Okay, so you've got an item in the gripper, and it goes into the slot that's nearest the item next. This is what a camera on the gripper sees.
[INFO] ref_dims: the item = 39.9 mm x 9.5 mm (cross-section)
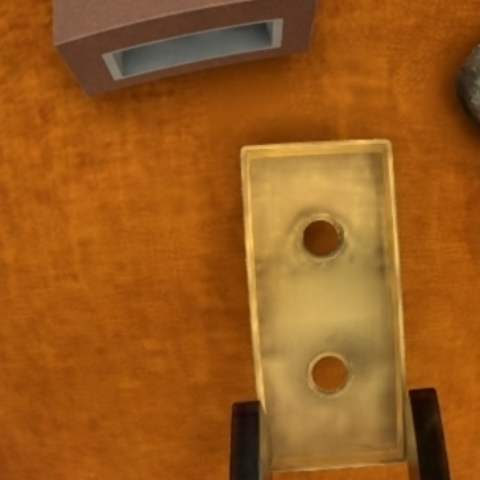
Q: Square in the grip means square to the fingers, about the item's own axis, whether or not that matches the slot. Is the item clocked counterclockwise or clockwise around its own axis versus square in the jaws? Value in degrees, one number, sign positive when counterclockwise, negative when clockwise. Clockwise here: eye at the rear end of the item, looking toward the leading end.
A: -3
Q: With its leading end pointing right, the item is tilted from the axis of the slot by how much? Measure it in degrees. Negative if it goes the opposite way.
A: 9
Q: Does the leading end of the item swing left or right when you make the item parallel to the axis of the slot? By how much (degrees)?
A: left, 9°
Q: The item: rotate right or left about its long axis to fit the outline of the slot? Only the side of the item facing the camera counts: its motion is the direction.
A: right
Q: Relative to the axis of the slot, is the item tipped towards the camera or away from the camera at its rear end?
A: away
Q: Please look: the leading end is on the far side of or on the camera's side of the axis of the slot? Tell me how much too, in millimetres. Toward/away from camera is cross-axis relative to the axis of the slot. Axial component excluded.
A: far side, 11.5 mm
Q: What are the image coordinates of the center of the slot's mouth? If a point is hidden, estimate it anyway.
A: [194, 47]
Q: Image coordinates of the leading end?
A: [315, 146]
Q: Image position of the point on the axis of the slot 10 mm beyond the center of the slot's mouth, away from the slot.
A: [198, 77]
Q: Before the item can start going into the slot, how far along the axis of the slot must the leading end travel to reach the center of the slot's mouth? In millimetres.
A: 32.6 mm
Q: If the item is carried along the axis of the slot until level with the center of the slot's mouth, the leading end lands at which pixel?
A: [292, 49]
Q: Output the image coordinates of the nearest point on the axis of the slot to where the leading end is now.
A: [211, 152]
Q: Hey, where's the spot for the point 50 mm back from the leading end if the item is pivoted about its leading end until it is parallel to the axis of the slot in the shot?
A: [356, 326]
